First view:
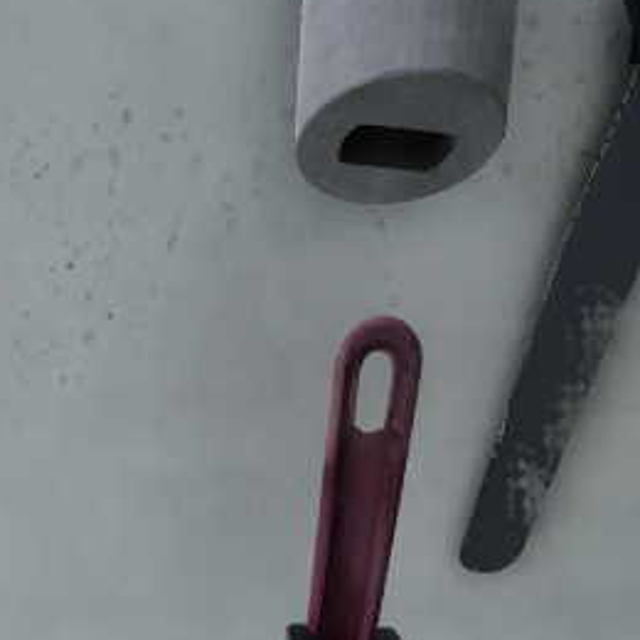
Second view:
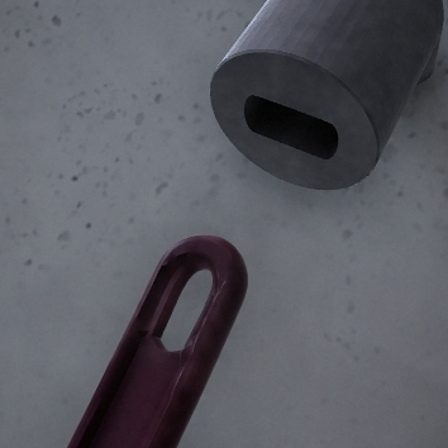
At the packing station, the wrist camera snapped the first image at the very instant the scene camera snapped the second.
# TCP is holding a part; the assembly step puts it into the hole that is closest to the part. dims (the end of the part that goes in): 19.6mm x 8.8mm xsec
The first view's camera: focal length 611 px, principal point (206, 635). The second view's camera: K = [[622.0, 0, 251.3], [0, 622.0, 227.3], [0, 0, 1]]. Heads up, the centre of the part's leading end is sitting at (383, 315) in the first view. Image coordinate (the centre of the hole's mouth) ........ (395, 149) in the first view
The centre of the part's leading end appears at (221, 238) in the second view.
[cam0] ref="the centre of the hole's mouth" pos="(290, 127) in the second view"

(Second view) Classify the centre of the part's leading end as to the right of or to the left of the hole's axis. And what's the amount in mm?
0.0 mm
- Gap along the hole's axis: 33.3 mm
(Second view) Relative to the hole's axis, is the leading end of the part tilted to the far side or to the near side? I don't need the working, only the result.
Near side
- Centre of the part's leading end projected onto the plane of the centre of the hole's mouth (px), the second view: (290, 127)
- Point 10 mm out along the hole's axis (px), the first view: (391, 200)
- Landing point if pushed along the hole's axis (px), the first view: (396, 148)
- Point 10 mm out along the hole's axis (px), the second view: (271, 158)
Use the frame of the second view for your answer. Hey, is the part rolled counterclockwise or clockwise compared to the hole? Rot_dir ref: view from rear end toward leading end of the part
Counterclockwise
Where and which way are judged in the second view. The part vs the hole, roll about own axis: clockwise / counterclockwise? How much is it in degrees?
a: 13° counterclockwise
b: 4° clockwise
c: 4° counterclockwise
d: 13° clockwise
a
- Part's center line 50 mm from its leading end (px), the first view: (355, 538)
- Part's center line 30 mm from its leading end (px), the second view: (156, 376)
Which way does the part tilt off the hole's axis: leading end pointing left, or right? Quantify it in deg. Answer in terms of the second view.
Left, 6°
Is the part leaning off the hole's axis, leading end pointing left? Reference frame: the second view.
Yes
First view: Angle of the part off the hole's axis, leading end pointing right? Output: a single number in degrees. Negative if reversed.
+3
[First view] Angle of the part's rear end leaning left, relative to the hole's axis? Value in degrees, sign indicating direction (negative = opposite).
+3
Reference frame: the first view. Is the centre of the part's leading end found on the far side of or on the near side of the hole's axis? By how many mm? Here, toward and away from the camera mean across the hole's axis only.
Near side, 0.1 mm
